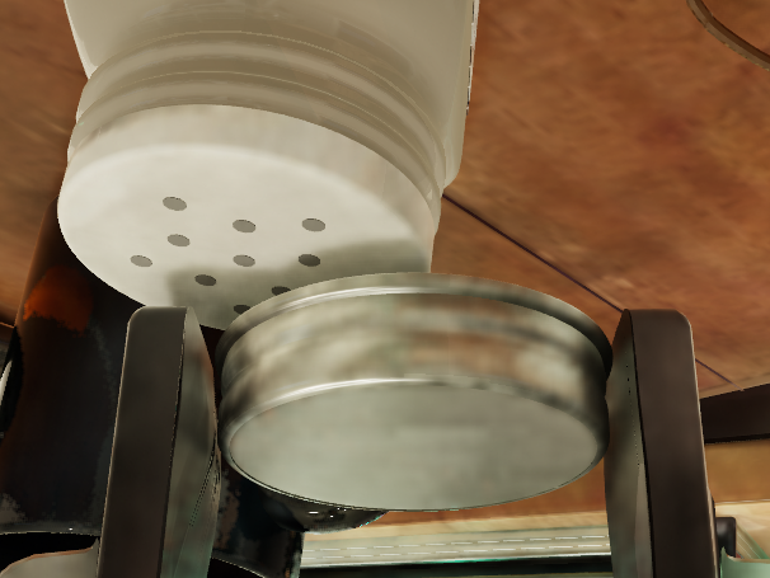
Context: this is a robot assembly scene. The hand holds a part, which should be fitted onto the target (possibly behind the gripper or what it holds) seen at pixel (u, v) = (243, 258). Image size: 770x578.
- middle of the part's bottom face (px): [412, 362]
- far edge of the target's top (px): [243, 338]
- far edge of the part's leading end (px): [390, 432]
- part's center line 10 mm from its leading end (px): [412, 445]
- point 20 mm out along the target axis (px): [209, 436]
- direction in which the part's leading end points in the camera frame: [0.01, -0.91, 0.40]
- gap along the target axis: 3.1 mm
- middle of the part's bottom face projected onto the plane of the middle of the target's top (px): [415, 338]
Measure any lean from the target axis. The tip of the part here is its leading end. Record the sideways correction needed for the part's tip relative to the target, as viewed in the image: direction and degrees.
Right, 6°
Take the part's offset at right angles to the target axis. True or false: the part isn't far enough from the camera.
False
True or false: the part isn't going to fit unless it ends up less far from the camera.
True
